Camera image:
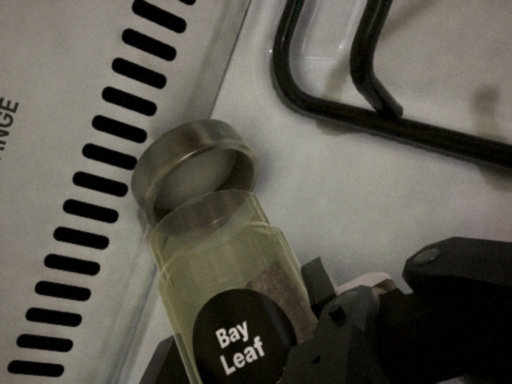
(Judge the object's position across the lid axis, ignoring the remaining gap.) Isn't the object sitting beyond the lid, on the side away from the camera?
No
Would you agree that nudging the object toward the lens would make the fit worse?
Yes
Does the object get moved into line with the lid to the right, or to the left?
right
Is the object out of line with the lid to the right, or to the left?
left
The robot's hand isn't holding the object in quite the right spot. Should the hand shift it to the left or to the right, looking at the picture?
It should shift it to the right.
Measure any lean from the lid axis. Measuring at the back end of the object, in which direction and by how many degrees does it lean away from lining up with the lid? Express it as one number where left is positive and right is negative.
+8°
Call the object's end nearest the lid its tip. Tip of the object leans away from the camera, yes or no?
No
